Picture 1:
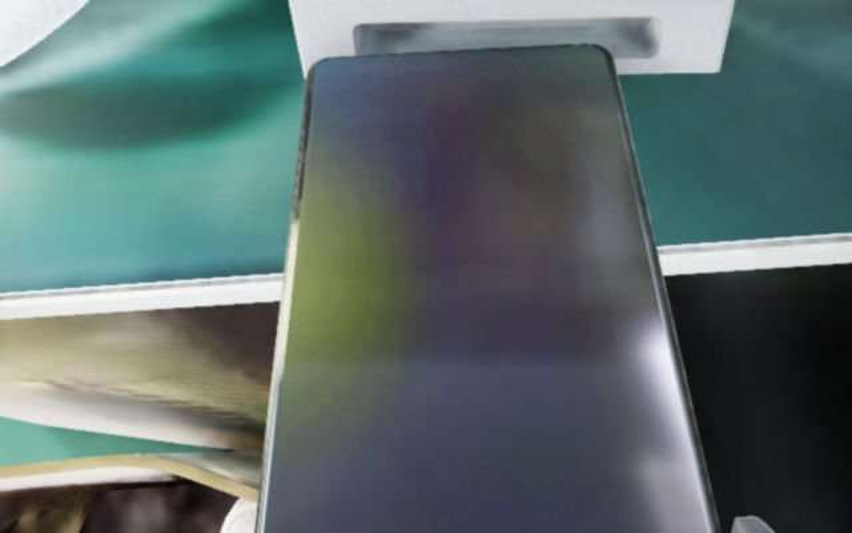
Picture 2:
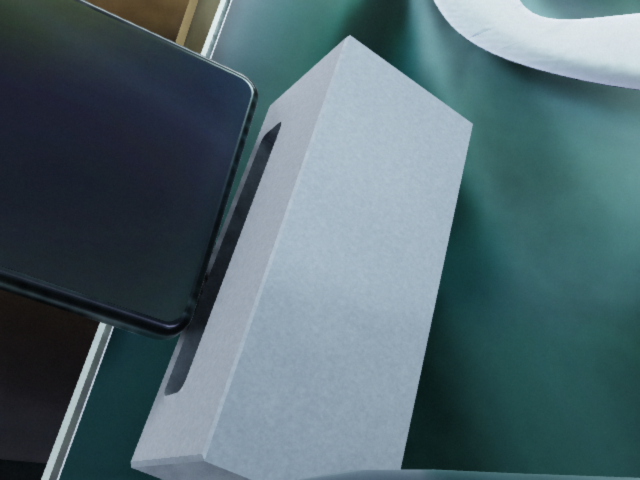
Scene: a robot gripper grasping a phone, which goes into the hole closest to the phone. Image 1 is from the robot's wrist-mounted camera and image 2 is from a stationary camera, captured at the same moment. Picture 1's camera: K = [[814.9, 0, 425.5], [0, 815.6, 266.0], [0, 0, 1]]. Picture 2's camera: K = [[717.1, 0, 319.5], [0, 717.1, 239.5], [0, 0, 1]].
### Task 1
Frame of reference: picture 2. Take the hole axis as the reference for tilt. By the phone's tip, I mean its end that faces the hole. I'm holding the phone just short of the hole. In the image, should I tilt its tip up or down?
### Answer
Down
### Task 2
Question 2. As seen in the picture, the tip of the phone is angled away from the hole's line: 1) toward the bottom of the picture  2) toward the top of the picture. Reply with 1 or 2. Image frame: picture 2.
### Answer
2
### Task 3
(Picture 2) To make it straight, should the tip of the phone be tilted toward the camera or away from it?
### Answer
The tip should be tilted 4.7° away from the camera.
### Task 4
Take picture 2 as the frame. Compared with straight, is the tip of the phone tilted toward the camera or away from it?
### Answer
The tip is tilted 4.7° toward the camera.
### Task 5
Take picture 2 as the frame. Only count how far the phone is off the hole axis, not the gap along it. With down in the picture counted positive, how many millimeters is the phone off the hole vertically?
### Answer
-8.0 mm
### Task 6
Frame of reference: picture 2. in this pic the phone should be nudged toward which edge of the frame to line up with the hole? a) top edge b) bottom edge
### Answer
b
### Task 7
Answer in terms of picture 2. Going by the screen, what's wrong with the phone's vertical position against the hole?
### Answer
It's high
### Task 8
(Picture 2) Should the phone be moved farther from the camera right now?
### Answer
No
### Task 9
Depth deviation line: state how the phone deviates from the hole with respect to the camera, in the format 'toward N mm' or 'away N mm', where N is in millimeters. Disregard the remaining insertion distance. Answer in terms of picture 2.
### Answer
away 8.0 mm
